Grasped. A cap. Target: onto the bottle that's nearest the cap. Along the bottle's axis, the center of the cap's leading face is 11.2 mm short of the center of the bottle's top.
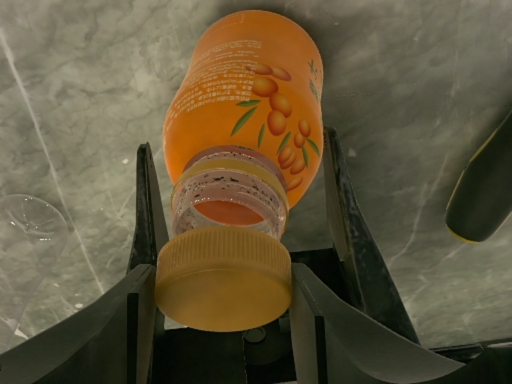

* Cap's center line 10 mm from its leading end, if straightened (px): (219, 291)
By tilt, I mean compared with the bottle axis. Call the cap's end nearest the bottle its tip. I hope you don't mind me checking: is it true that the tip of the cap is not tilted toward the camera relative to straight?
No
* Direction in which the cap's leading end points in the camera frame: [-0.03, -0.75, 0.66]
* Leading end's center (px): (224, 265)
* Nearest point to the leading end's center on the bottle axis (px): (218, 263)
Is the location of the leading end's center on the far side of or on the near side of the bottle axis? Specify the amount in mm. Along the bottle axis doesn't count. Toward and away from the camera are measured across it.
Far side, 0.2 mm
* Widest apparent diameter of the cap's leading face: 133 px
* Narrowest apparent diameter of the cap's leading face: 72 px
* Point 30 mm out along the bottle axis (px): (207, 316)
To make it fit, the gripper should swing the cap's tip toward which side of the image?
Right
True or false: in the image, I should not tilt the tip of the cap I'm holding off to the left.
True
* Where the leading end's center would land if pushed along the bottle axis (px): (229, 238)
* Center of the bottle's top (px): (224, 236)
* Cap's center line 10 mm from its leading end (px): (224, 294)
